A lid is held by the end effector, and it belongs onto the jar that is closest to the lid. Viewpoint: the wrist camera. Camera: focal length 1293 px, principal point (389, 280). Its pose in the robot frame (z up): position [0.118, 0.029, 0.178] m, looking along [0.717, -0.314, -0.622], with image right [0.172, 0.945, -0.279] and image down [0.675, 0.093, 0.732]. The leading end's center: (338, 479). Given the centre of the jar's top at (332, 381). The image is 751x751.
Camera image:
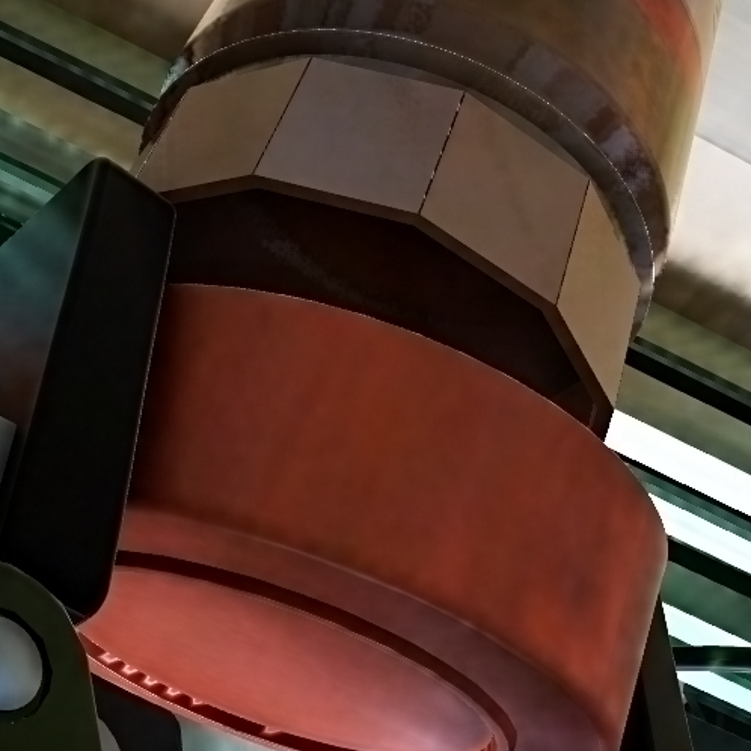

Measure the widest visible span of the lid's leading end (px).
671 px
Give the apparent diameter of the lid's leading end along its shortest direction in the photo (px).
275 px
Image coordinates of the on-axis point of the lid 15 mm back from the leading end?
(280, 643)
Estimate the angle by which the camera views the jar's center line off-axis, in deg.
57°
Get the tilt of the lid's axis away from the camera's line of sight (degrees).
67°
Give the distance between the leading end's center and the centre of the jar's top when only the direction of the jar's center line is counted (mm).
8.2 mm
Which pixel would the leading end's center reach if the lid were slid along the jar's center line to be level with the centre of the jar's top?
(365, 404)
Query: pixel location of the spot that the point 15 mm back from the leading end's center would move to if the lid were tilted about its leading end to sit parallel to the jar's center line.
(280, 635)
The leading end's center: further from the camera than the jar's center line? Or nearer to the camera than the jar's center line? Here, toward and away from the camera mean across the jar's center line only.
further
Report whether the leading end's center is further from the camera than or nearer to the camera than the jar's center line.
further
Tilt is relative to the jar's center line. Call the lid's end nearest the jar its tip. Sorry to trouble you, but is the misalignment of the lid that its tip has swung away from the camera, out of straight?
No
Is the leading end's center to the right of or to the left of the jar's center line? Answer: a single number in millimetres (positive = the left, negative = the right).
-3.5
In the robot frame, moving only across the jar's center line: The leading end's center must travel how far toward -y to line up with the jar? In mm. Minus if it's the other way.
2.6
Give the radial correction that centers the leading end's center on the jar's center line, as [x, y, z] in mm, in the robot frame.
[-2.9, -2.6, 0.0]
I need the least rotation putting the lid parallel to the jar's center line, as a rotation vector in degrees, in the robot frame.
[-2, -6, 0]
